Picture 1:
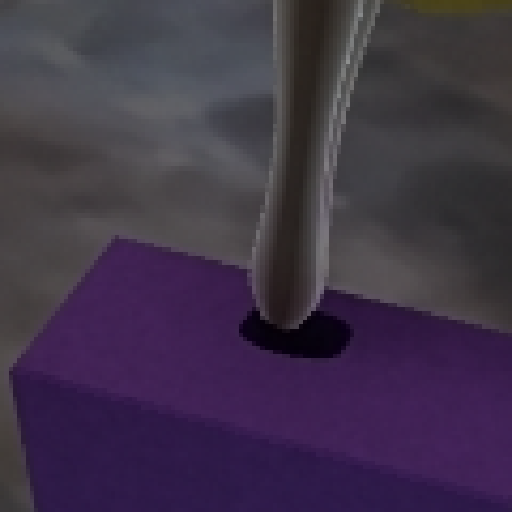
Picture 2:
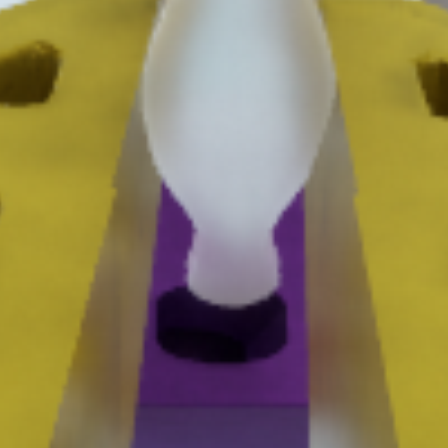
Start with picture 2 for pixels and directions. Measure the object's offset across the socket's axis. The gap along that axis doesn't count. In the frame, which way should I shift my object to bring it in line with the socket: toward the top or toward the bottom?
bottom
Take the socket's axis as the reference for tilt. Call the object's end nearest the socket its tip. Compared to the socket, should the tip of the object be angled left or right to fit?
Left.
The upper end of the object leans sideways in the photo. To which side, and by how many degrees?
Left, 10.7°
